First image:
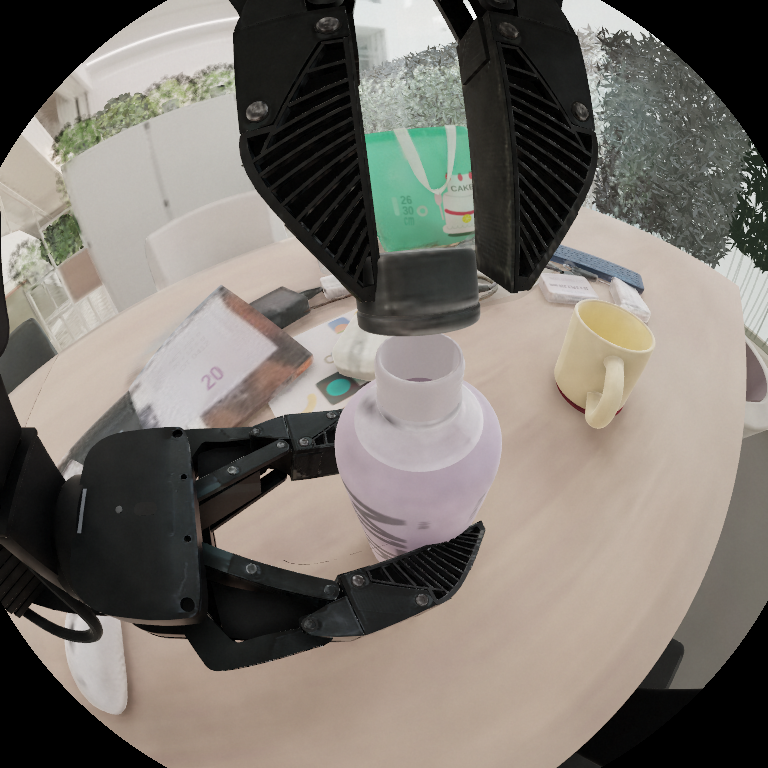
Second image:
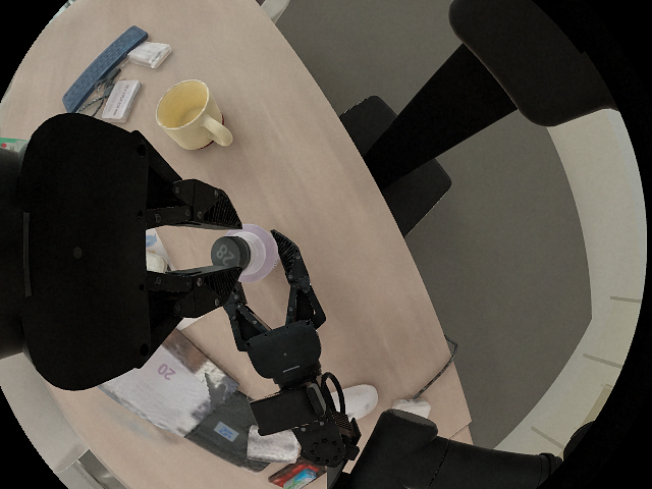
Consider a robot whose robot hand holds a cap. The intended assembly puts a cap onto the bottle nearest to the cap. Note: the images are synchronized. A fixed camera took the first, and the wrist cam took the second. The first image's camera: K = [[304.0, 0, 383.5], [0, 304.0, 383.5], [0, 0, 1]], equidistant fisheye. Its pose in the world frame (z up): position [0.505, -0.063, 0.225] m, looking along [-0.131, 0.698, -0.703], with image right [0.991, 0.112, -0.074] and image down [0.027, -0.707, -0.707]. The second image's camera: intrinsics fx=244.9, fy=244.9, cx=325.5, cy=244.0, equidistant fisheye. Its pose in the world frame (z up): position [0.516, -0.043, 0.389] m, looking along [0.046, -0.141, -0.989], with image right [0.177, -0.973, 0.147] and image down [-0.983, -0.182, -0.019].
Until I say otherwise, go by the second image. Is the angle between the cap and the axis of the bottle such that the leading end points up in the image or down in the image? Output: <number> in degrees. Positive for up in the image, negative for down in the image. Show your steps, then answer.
Leading end at (235, 254)
10 mm back along its center line: (229, 254)
If it were straight, that would be at (233, 254)
The difference has a component of 0.3 px down in the image
At about 1.25 px/mm, that's 0.3 / 1.25 = 0.2 mm
Its back end leans asin(0.2 / 10) = 1° that way, so its leading end points up in the image
=> 1

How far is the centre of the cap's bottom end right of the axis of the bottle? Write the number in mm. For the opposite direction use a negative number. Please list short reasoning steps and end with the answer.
Leading end at (235, 254), bottle at (239, 254)
Gap along the axis ≈ 11.0 mm
Pushed straight on, it lands at (238, 254)
Its miss has a component of 0.7 px left
Scale that way ≈ 1.08 px/mm
Offset = 0.7 / 1.08 = 0.6 mm
=> -0.6

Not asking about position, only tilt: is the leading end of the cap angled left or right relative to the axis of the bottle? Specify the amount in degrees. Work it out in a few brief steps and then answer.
Leading end at (235, 254)
10 mm back along its center line: (229, 254)
If it were straight, that would be at (233, 254)
The difference has a component of 3.9 px left
At about 1.18 px/mm, that's 3.9 / 1.18 = 3.3 mm
Its back end leans asin(3.3 / 10) = 19° that way, so its leading end points right
=> Right, 19 degrees

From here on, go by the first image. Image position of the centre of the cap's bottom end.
(419, 318)

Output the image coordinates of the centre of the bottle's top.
(419, 354)

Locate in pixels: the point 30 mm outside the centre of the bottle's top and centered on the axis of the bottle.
(418, 248)

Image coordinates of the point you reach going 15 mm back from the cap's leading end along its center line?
(413, 259)

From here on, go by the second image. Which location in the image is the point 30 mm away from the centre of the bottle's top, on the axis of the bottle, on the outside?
(231, 254)

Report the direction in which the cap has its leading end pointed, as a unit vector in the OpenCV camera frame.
[0.18, 0.00, 0.98]

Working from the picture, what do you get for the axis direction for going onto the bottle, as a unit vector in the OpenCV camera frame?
[-0.15, 0.02, 0.99]

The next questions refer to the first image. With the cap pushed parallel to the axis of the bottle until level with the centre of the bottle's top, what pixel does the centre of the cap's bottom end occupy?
(419, 352)
